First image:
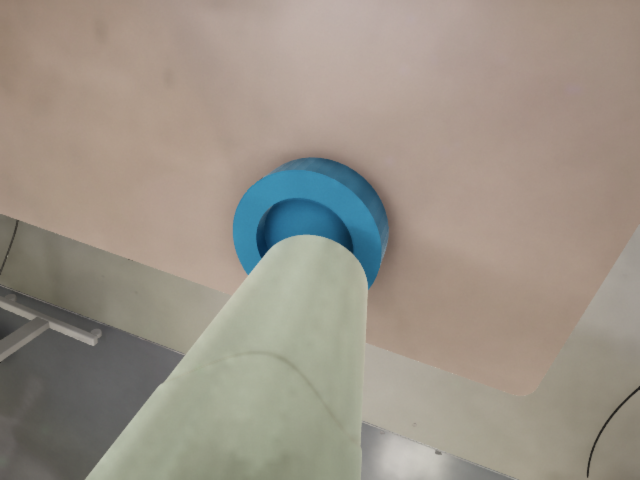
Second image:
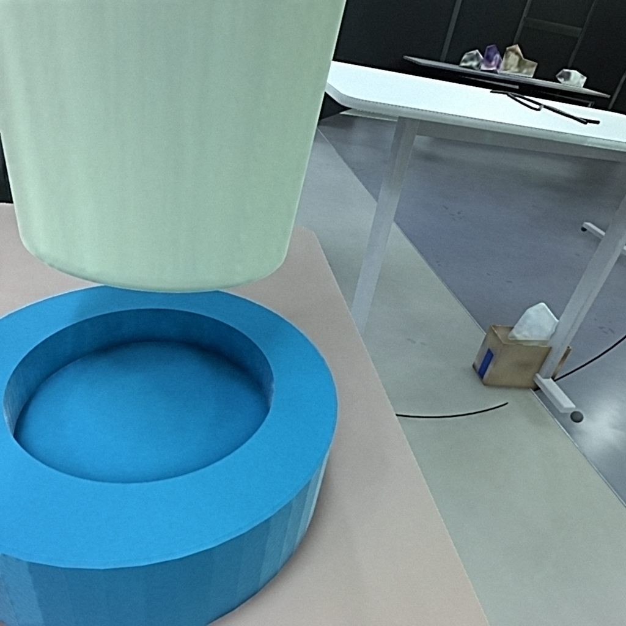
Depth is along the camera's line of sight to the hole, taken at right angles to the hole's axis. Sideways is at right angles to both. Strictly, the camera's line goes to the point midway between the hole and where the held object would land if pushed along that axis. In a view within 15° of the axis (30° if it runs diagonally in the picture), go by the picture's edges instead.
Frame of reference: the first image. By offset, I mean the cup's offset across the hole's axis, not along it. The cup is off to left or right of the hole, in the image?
Right
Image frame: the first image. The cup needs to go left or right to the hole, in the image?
Left
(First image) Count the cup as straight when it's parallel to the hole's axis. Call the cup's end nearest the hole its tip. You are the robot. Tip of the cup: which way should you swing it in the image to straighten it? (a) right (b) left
a
